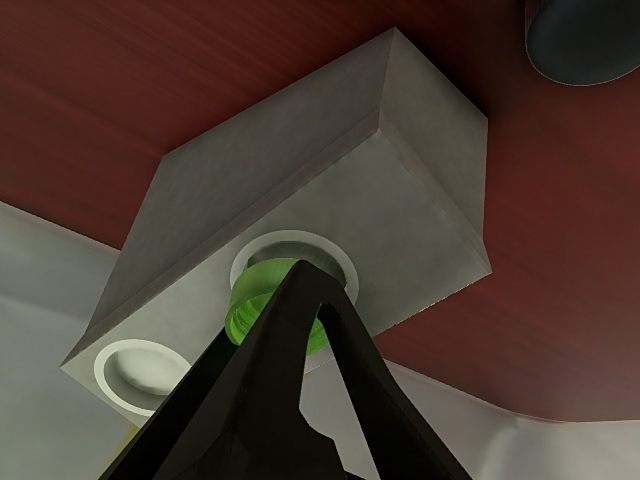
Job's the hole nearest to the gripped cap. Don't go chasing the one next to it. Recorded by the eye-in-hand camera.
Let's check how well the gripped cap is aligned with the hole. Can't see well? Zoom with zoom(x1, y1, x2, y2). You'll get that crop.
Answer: zoom(170, 140, 400, 370)
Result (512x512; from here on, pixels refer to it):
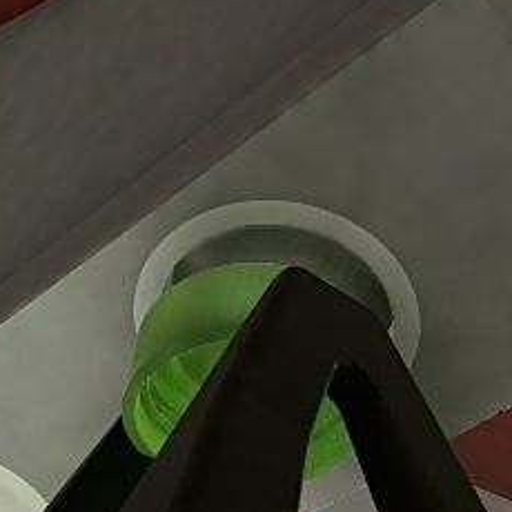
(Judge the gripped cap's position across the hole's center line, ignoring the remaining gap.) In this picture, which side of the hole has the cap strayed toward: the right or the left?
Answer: It has strayed toward the left.
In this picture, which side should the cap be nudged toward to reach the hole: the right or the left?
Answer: It should be nudged toward the right.
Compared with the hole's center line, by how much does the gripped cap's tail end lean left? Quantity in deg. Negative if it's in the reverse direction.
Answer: -10
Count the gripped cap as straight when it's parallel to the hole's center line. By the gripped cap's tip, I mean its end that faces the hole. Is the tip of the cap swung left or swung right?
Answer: It's swung left.
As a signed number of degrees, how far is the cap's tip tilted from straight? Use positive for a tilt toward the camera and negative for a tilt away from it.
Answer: +8°
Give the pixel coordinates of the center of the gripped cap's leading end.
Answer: [253, 340]
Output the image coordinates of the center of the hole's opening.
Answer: [274, 324]
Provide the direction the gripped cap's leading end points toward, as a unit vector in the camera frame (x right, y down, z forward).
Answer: [-0.02, -0.65, 0.76]
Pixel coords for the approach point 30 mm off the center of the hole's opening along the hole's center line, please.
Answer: [231, 483]
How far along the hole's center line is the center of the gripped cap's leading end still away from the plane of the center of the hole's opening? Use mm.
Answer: 4 mm
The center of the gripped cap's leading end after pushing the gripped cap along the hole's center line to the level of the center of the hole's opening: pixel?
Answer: [258, 322]
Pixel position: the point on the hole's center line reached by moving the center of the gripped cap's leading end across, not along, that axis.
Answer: [269, 343]
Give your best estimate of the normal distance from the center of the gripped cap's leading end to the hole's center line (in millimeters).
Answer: 2
